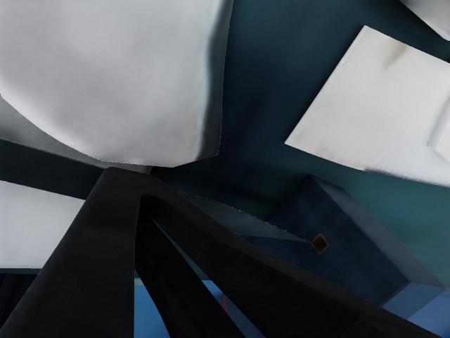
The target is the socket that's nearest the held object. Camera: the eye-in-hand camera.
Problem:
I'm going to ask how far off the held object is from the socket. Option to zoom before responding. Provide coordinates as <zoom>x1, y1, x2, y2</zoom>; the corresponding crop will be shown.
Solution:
<zoom>240, 200, 350, 310</zoom>
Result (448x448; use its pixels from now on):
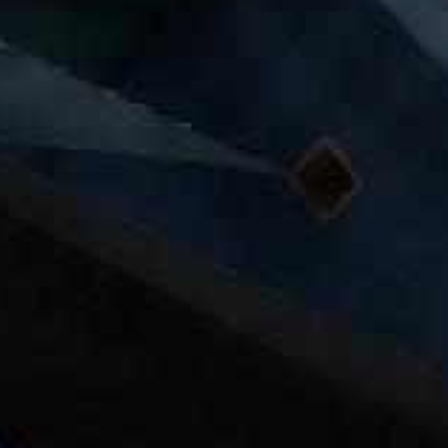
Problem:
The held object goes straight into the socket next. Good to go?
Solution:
No. Turn the held object 26° clockwise, as seen from its rear end. Shift the held object 4.5 mm closer to the camera. Then guide it straight in.
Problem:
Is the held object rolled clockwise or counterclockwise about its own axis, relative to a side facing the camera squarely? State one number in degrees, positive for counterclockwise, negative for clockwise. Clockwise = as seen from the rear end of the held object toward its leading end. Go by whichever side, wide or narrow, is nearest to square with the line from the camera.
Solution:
-11
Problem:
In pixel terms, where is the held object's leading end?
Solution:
(276, 165)
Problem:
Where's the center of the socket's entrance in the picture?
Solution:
(324, 178)
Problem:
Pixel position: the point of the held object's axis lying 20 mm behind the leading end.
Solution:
(139, 128)
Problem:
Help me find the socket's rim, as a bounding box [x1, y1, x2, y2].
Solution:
[294, 141, 356, 217]
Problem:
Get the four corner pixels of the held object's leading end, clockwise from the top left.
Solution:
(262, 151), (295, 169), (292, 179), (258, 161)
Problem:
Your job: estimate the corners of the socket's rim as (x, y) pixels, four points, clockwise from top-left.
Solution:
(325, 141), (356, 183), (323, 217), (294, 175)
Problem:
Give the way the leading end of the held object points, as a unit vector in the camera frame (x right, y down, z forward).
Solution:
[0.82, 0.31, 0.48]
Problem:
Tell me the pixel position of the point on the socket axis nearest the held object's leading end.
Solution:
(311, 175)
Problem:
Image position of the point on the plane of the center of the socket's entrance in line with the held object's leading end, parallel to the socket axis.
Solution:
(290, 168)
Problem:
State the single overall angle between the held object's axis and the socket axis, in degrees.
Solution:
1
